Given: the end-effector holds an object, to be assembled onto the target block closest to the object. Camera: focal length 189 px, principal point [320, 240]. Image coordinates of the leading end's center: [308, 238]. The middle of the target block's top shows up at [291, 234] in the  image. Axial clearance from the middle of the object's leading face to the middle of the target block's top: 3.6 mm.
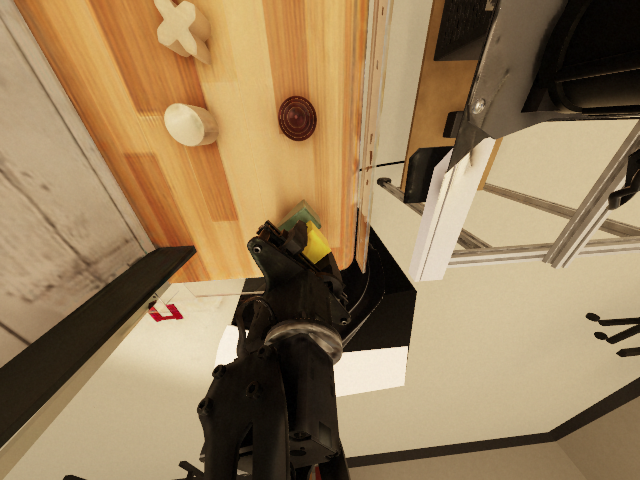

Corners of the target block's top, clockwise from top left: [260, 241], [304, 207], [322, 227], [279, 258]
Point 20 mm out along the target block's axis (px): [290, 244]
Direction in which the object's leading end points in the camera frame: [-0.15, -0.39, 0.91]
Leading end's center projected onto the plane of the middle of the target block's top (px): [308, 236]
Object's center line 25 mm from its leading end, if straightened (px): [308, 251]
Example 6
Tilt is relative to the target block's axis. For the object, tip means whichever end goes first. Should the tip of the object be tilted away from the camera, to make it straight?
No
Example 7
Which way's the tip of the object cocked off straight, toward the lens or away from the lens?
Away
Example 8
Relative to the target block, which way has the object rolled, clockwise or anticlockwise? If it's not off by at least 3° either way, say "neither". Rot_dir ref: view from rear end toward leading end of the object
neither
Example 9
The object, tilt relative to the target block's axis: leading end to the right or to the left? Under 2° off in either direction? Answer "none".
Left
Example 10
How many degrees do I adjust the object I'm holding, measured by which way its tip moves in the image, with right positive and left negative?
4°
